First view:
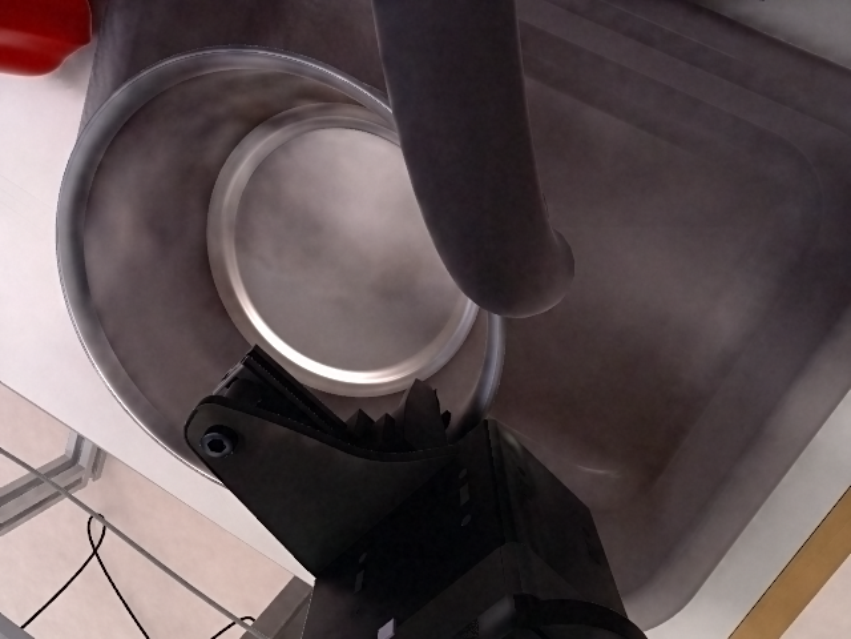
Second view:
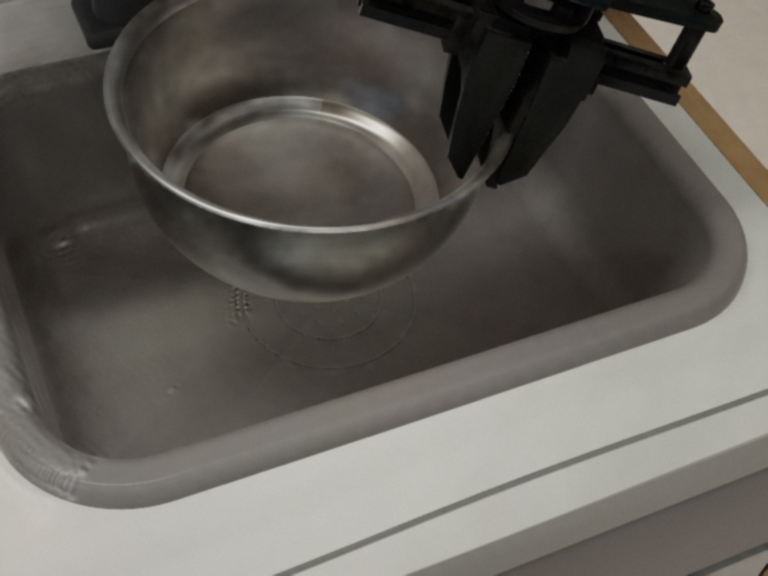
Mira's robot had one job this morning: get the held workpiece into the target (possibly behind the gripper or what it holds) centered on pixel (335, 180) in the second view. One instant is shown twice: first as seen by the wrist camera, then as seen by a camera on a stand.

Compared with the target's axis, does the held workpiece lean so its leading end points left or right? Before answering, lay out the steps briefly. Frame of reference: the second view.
Leading end at (301, 200)
50 mm back along its center line: (316, 82)
If it were straight, that would be at (304, 80)
The difference has a component of 11.8 px right
At about 3.49 px/mm, that's 11.8 / 3.49 = 3.4 mm
Its rear end leans asin(3.4 / 50) = 4° that way, so its leading end points left
So: Left
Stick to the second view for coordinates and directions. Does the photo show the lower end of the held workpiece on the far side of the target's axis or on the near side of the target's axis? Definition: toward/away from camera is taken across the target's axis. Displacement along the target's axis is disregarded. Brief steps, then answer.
The second view: leading end at (301, 200), target at (335, 180)
The first view: leading end at (345, 255), target at (401, 253)
Let g be the gap along the axis, d the offset away from the second view's camera, and s the offset to the right in the second view
s ≈ -10.7 mm
In the second view it looks -7.0 mm out along the axis: 0.7 g + 0.71 d + 0.01 s = -7.0
In the first view it looks 15.7 mm out along the axis: 0.4 g - 0.88 d - 0.27 s = 15.7
Solving: g = 3.4 mm, d = -13.0 mm
So: Near side
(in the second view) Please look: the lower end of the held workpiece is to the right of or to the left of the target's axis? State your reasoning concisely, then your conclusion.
Leading end at (301, 200), target at (335, 180)
Gap along the axis ≈ 3.5 mm
Pushed straight in, it lands at (301, 208)
Its miss has a component of 32.8 px left
Scale that way ≈ 3.06 px/mm
Offset = 32.8 / 3.06 = 10.7 mm
So: Left
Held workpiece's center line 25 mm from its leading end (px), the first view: (308, 276)
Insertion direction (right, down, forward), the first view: [0.33, -0.25, 0.91]
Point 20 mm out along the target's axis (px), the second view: (337, 136)
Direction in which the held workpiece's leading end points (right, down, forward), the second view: [-0.14, 0.62, 0.77]
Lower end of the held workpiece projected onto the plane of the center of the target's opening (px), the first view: (350, 253)
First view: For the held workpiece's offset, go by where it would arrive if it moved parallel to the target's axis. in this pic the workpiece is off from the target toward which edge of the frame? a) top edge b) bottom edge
a
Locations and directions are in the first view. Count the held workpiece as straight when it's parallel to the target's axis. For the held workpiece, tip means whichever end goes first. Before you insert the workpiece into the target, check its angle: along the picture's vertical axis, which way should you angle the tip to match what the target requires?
Down
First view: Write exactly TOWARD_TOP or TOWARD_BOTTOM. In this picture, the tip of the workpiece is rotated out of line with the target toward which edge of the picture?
TOWARD_TOP
